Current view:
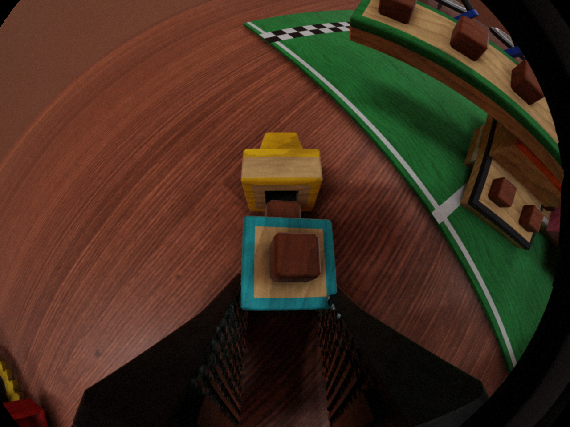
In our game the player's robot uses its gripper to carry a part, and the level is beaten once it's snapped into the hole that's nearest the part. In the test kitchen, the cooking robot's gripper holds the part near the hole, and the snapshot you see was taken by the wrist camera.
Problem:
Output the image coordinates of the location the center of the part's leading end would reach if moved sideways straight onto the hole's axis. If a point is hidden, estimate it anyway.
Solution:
(281, 206)
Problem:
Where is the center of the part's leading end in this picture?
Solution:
(281, 206)
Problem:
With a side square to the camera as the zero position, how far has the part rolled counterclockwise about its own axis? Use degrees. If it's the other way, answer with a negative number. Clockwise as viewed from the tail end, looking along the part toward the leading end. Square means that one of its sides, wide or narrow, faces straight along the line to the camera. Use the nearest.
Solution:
-10
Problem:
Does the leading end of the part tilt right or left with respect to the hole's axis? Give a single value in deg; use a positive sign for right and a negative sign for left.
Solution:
0
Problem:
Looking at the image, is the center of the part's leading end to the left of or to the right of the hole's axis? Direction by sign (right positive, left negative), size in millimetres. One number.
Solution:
0.0
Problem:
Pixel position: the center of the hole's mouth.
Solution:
(281, 198)
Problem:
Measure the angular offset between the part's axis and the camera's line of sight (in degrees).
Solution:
65
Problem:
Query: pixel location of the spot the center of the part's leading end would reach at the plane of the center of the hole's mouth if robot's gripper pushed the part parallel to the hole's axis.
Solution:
(281, 197)
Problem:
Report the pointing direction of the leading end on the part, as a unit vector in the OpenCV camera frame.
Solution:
[-0.02, -0.92, 0.39]
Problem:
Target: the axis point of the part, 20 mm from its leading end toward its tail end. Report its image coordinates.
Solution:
(282, 252)
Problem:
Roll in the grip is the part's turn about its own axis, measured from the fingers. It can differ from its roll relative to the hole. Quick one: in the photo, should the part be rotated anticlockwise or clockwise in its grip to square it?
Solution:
It should be rotated anticlockwise in its grip.
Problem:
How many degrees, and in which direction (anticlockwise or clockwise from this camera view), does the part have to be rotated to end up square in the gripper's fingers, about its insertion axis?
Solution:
9°, anticlockwise
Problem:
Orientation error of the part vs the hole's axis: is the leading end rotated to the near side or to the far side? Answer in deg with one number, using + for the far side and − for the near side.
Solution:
1
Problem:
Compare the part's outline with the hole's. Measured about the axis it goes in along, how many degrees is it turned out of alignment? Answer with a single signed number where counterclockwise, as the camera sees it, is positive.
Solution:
-9 degrees
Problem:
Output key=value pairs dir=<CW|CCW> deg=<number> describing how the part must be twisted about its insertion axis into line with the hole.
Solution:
dir=CCW deg=9
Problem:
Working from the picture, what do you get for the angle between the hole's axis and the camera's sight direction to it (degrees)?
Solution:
64
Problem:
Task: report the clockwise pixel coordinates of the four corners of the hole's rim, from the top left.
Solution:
(264, 190), (299, 190), (296, 205), (266, 205)
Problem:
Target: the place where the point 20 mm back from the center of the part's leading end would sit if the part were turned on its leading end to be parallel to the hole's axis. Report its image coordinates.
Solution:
(282, 252)
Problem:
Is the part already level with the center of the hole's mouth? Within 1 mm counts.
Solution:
no
